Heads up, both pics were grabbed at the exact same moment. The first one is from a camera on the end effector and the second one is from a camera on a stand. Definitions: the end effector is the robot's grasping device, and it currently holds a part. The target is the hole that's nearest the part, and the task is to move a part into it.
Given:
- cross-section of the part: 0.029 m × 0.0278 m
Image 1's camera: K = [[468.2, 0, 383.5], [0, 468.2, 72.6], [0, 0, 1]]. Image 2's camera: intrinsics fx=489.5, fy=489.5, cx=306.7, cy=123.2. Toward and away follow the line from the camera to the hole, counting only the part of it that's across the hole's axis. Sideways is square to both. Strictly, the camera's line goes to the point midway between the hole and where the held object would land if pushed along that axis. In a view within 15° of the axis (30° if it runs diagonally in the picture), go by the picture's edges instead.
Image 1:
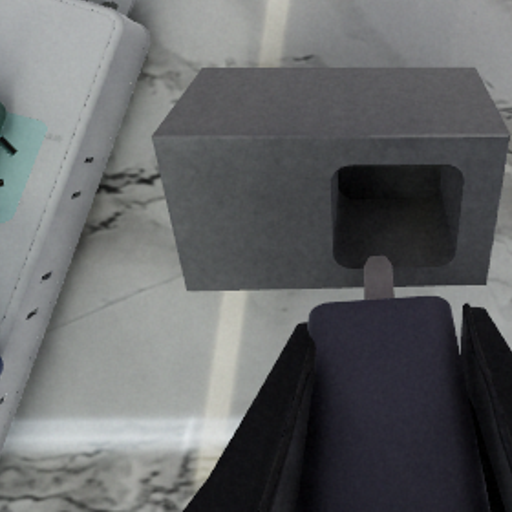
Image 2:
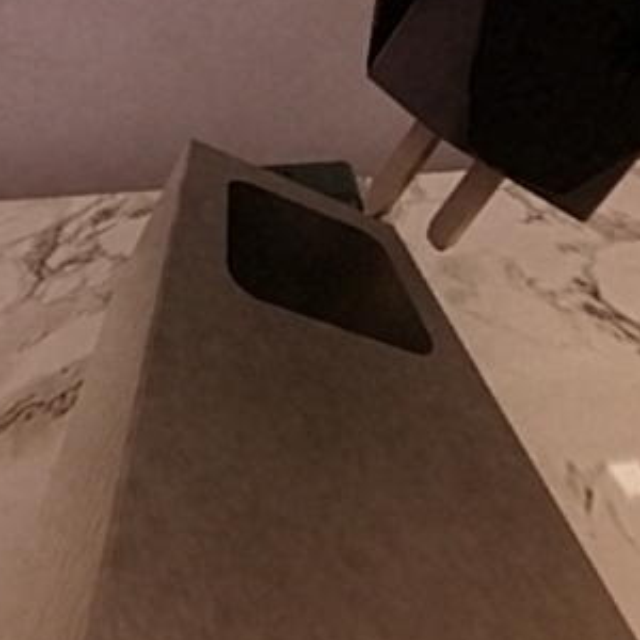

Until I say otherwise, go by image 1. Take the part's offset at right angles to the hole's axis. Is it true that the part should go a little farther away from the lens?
No
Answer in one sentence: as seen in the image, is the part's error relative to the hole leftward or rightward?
Its error is leftward.
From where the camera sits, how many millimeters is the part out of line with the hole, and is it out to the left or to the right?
5.2 mm, to the left
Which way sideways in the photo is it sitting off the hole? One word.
left
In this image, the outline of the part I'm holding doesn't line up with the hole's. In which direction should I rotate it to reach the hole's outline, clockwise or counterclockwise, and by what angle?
Clockwise, 2.9°.
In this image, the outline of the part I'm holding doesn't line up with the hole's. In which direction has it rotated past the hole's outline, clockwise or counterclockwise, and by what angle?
Counterclockwise, 2.9°.
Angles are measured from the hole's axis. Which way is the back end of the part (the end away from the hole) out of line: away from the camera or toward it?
Away from the camera
